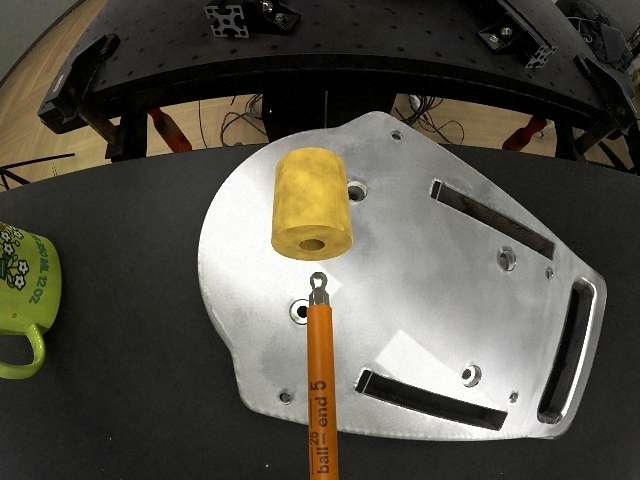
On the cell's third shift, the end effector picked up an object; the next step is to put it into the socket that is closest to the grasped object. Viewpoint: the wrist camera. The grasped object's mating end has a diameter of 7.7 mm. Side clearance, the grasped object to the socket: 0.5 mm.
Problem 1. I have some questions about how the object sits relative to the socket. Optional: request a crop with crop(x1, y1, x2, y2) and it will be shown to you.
crop(260, 210, 420, 370)
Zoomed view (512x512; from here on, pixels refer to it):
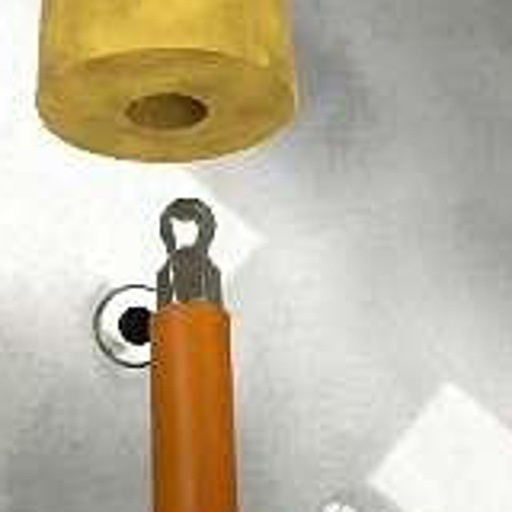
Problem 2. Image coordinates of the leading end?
(186, 204)
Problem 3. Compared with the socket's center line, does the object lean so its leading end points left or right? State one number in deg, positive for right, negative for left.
0
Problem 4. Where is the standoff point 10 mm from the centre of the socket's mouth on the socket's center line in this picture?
(168, 201)
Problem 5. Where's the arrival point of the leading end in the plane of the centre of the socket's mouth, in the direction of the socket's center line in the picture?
(184, 113)
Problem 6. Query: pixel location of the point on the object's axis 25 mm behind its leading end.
(193, 449)
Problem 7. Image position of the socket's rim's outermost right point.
(207, 111)
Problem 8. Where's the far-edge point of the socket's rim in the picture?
(167, 130)
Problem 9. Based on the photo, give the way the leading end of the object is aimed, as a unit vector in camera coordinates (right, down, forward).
[-0.03, -0.85, 0.53]
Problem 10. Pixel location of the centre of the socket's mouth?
(166, 112)
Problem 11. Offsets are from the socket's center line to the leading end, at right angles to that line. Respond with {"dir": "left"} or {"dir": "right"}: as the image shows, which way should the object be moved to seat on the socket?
{"dir": "left"}
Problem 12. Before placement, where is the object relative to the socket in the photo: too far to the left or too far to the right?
It's too far to the right.
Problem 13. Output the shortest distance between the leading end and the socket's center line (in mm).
2 mm
